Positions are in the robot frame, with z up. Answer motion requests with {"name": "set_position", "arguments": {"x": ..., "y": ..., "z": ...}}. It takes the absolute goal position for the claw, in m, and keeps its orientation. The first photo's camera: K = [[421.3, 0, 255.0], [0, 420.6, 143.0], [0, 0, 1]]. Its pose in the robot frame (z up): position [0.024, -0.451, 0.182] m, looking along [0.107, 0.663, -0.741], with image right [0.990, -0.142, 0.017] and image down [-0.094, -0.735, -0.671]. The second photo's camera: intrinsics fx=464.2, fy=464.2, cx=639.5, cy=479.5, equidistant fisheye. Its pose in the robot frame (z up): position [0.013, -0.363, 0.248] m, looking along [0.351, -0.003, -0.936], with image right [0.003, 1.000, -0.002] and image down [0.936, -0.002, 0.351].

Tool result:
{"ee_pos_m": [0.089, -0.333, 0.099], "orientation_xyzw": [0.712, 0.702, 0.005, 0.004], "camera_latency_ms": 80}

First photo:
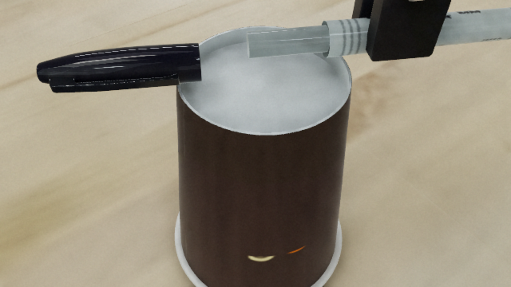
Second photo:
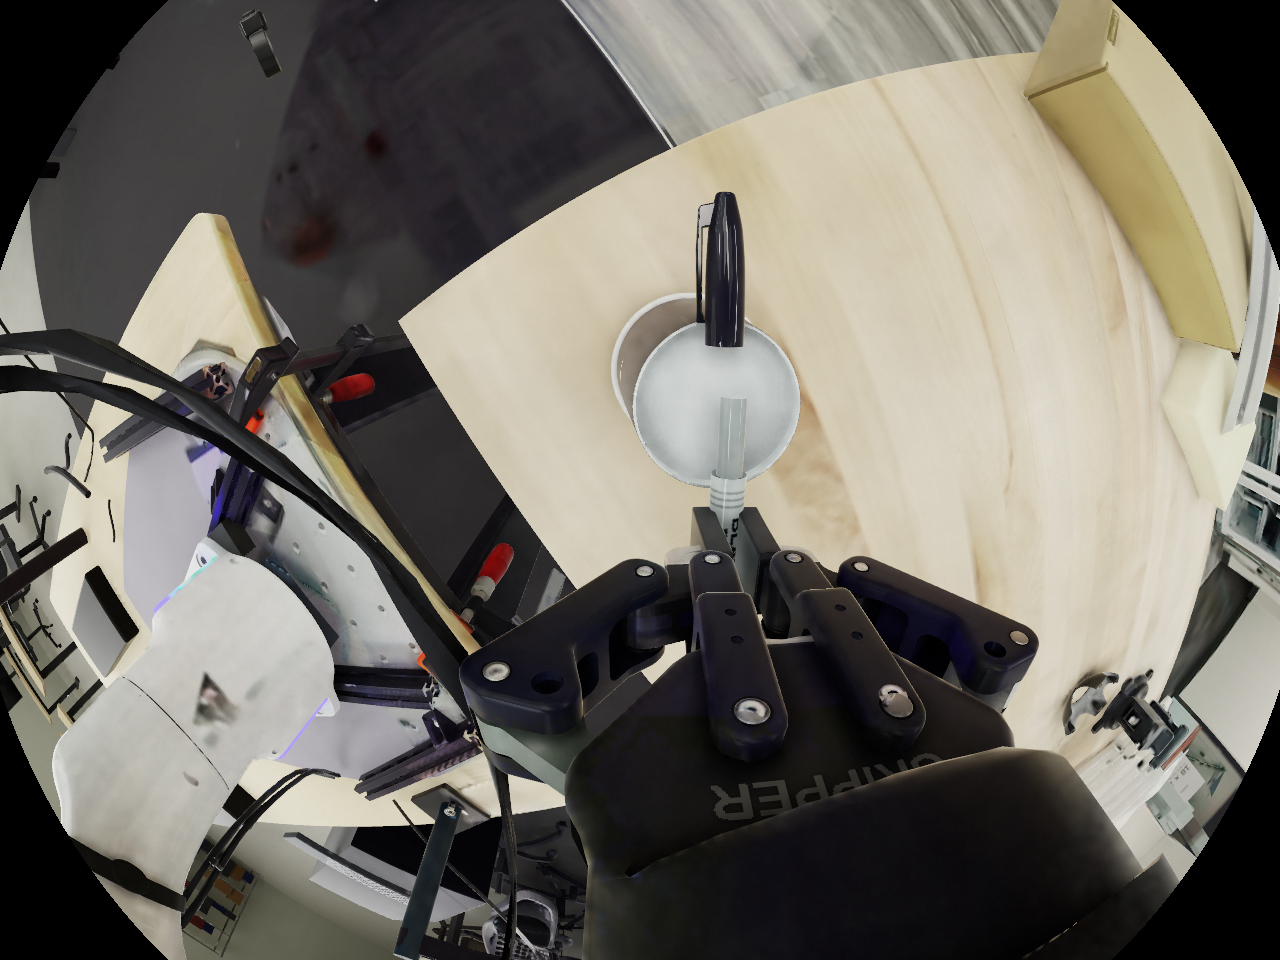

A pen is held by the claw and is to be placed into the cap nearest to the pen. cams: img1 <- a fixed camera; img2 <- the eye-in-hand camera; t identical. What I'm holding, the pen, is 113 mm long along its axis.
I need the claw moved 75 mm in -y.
{"name": "set_position", "arguments": {"x": 0.089, "y": -0.408, "z": 0.099}}
